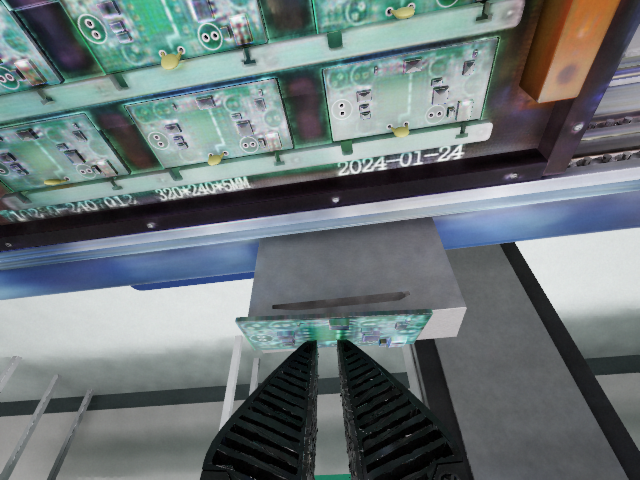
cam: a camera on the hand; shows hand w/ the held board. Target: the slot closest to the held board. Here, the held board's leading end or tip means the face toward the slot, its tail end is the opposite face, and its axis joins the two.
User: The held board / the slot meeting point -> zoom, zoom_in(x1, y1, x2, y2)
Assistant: zoom_in(260, 120, 620, 480)
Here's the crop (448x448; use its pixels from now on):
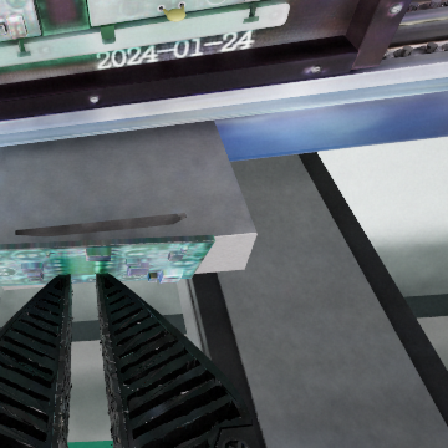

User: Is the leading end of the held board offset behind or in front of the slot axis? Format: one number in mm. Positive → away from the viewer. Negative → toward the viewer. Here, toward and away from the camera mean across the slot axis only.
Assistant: -24.4

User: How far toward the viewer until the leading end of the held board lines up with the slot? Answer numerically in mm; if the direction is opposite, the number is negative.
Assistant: -24.4

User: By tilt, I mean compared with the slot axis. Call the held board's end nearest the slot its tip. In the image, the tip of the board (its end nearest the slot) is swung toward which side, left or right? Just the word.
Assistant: left

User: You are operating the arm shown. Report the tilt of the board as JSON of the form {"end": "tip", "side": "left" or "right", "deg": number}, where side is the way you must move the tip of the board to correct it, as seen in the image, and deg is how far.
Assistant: {"end": "tip", "side": "right", "deg": 6}

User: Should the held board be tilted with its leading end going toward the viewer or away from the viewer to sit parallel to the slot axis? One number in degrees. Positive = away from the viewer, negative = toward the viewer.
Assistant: -8
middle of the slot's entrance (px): (98, 226)
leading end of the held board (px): (92, 282)
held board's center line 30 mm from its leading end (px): (91, 248)
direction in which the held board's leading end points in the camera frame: [0.04, 0.59, 0.81]
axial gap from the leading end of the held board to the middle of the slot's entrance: 7.0 mm
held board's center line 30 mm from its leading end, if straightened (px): (78, 238)
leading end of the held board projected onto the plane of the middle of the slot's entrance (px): (94, 291)
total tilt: 10 deg
